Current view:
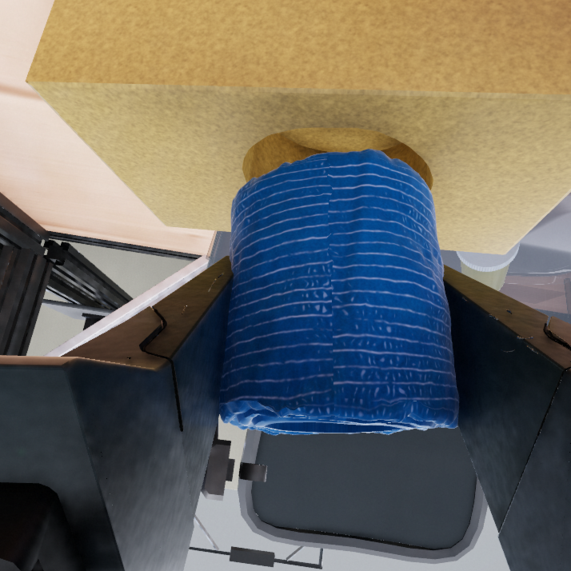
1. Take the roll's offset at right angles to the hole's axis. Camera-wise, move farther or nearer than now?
Farther

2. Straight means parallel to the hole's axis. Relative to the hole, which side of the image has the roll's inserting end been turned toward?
Left

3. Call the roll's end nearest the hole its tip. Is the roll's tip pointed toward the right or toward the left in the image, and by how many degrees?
Toward the left, 7°

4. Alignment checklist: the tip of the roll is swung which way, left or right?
left

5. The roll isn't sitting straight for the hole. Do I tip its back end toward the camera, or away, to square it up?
Away

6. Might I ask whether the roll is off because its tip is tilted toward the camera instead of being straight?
No
